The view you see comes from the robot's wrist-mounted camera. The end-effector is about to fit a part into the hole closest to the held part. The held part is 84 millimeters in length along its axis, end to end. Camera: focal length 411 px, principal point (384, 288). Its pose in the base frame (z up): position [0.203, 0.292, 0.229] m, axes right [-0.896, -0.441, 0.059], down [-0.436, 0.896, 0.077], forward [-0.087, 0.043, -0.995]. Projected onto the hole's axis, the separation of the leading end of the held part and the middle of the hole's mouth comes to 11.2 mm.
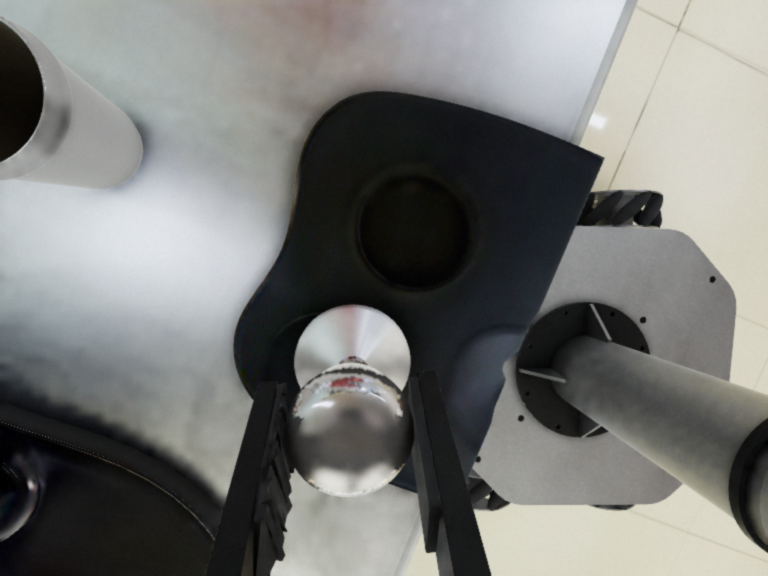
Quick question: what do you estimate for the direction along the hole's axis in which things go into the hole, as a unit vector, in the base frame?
[0.00, 0.00, -1.00]
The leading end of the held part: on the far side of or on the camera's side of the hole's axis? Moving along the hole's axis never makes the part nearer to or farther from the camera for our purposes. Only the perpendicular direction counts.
Camera's side
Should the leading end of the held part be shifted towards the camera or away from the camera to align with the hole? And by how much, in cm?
Away, 1.3 cm
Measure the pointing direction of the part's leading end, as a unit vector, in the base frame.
[0.03, -0.06, -1.00]
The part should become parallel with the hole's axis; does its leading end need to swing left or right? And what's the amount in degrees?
Right, 0.9 deg
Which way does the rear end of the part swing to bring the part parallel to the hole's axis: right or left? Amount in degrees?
Left, 0.9 deg
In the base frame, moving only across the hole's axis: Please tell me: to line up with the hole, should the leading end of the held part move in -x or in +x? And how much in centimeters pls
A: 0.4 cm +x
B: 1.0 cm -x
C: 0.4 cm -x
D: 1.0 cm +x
D
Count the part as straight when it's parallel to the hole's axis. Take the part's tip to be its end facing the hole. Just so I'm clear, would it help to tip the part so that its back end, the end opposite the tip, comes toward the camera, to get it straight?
Yes
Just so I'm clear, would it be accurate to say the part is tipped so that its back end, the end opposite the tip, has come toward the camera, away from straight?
No
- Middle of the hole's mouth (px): (324, 373)
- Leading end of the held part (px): (353, 360)
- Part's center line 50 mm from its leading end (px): (351, 400)
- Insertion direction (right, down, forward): [-0.06, -0.08, 1.00]
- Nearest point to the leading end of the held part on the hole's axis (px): (322, 379)
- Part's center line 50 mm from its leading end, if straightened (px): (351, 392)
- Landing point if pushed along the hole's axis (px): (353, 354)
